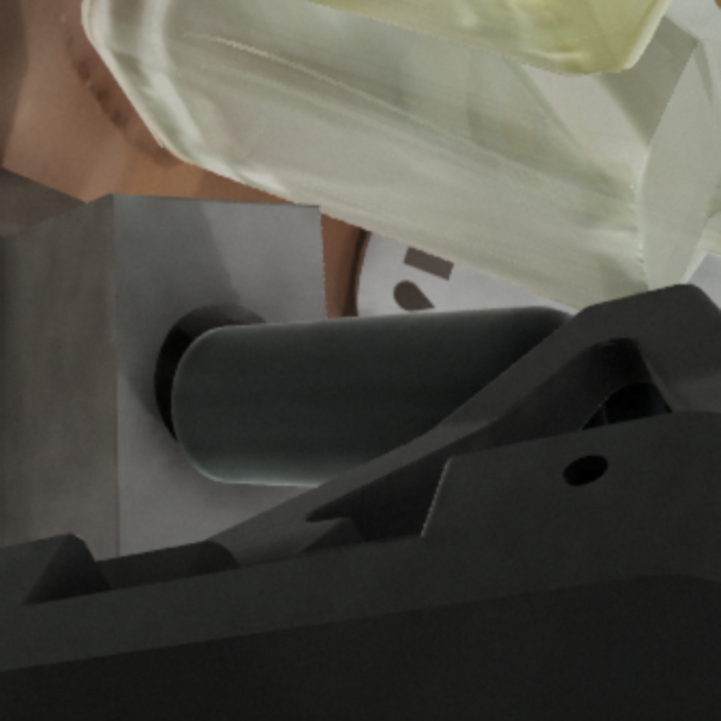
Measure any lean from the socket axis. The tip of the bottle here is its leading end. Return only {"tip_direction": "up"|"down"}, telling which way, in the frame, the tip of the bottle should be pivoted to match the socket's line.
{"tip_direction": "down"}
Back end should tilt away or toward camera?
toward
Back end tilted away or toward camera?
away
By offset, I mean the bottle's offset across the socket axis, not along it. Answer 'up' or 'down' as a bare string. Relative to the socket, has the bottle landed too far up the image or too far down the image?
down
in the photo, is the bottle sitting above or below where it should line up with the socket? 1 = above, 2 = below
2
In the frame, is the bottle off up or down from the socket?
down
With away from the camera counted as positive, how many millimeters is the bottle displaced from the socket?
-2.5 mm
